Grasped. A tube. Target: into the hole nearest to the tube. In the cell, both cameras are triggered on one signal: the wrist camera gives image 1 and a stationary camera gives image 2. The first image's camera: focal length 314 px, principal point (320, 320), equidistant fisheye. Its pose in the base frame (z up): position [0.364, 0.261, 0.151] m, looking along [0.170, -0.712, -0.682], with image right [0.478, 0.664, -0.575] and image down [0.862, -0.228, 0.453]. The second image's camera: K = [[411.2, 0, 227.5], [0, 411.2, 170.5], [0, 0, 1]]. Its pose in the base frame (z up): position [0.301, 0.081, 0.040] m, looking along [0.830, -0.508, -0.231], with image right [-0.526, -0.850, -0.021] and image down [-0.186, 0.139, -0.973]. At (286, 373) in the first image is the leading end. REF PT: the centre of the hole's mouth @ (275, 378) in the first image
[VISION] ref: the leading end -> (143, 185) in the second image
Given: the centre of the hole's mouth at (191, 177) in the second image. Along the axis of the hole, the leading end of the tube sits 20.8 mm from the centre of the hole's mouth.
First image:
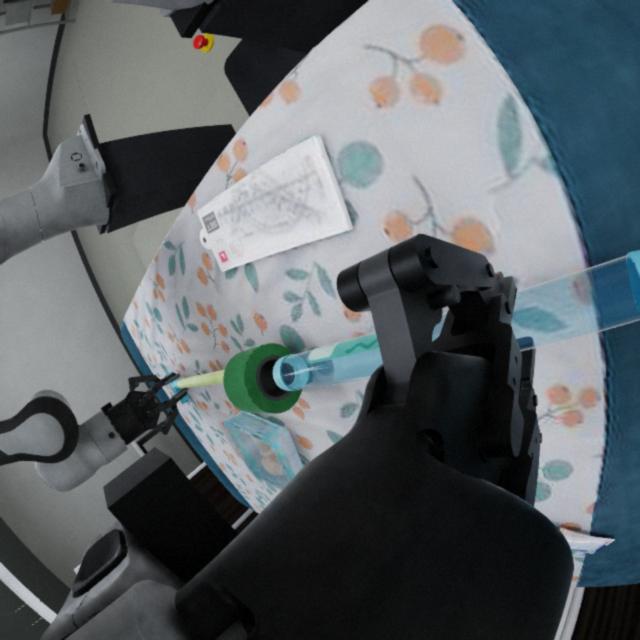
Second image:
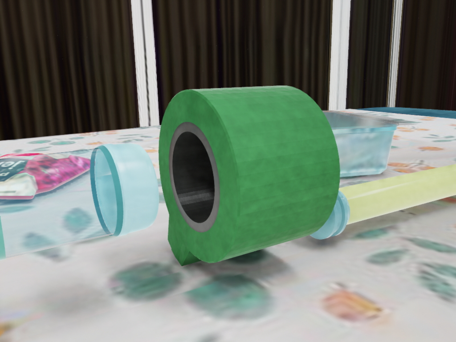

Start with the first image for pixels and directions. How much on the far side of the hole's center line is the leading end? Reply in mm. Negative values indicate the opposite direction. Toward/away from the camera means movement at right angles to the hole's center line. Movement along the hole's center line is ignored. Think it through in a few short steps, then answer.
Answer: The first image: leading end at (286, 373), hole at (275, 378)
The second image: leading end at (143, 185), hole at (191, 177)
Let g be the gap along the axis, d the offset away from the first image's camera, and s the offset downward in the first image
s ≈ -2.2 mm
In the first image it looks 9.8 mm out along the axis: 0.56 g + 0.83 d + 0.01 s = 9.8
In the second image it looks 17.4 mm out along the axis: 0.9 g + 0.29 d + 0.32 s = 17.4
Solving: g = 20.8 mm, d = -2.2 mm
Answer: -2.2
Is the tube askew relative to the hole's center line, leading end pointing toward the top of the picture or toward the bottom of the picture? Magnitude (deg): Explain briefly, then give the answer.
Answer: Leading end at (286, 373)
50 mm back along its center line: (323, 366)
If it were straight, that would be at (323, 367)
The difference has a component of 0.8 px toward the top of the picture
At about 1.28 px/mm, that's 0.8 / 1.28 = 0.6 mm
Its tail end leans asin(0.6 / 50) = 1° that way, so its leading end points toward the bottom of the picture
Answer: Down, 1°
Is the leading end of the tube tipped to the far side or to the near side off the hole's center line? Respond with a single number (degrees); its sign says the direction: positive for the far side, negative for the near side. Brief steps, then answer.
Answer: Leading end at (286, 373)
50 mm back along its center line: (323, 366)
If it were straight, that would be at (323, 367)
The difference has a component of 0.4 px to the near side
At about 0.94 px/mm, that's 0.4 / 0.94 = 0.4 mm
Its tail end leans asin(0.4 / 50) = 0° that way
Answer: 0
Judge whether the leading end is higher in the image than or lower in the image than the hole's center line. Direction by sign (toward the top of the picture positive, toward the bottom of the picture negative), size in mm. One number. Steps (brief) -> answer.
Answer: Leading end at (286, 373), hole at (275, 378)
Gap along the axis ≈ 20.8 mm
Pushed straight in, it lands at (273, 376)
Its miss has a component of 2.3 px toward the top of the picture
Scale that way ≈ 1.05 px/mm
Offset = 2.3 / 1.05 = 2.2 mm
Answer: 2.2
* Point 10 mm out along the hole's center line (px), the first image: (281, 377)
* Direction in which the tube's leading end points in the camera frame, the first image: [-0.66, 0.24, 0.72]
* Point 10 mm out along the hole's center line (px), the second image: (168, 181)
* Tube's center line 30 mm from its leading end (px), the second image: (55, 199)
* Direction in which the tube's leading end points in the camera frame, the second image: [0.84, -0.14, 0.52]
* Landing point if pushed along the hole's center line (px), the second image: (195, 176)
